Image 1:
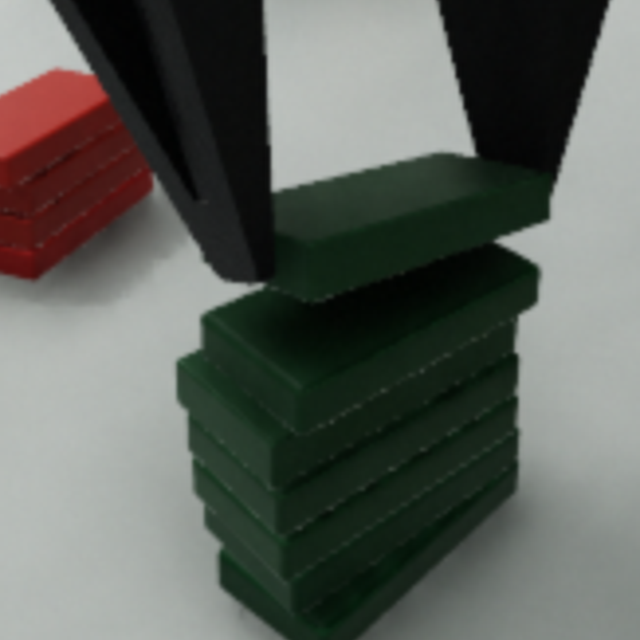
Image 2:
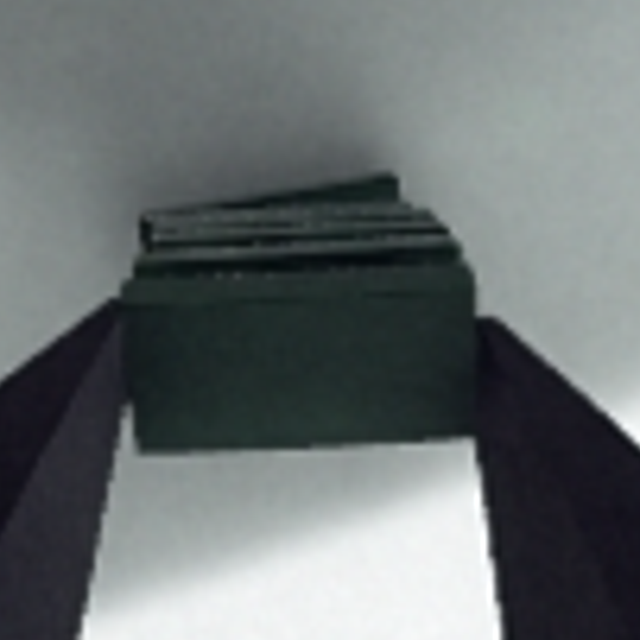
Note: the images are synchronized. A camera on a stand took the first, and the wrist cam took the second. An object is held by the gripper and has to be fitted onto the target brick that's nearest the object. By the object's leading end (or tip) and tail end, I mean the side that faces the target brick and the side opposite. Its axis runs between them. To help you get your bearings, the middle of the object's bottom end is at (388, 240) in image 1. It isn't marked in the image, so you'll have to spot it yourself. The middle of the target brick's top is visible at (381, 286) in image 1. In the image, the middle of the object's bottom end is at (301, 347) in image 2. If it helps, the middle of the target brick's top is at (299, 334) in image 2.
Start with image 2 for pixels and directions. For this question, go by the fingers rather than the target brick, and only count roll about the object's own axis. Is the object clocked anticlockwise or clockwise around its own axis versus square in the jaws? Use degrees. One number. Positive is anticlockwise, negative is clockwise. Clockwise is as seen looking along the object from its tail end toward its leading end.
6

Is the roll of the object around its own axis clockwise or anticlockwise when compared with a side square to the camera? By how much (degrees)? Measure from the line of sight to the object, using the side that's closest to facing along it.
5° anticlockwise

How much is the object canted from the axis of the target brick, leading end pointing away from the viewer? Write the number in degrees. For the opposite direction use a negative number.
-10

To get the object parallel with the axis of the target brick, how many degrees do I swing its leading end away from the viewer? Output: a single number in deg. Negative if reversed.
10

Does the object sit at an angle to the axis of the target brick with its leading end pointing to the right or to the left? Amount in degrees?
9° right

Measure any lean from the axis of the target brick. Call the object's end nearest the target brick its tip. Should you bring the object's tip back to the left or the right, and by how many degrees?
The left, 9°

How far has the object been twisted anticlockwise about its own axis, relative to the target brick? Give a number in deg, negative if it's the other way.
1

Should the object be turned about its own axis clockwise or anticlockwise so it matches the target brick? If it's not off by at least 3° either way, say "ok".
ok

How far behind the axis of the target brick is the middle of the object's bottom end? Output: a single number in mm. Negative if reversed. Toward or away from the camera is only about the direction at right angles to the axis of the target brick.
-0.6
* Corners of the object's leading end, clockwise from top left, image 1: (200, 263), (443, 194), (552, 221), (311, 305)
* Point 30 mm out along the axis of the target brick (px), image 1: (389, 77)
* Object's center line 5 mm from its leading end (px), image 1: (387, 203)
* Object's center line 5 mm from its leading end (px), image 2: (300, 368)
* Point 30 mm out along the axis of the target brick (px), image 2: (324, 418)
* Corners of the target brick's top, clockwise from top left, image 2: (128, 263), (459, 241), (462, 398), (143, 423)
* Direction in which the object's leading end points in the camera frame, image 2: [-0.06, -0.36, 0.93]
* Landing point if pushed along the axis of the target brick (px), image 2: (296, 331)
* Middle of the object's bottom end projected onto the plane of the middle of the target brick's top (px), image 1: (386, 287)
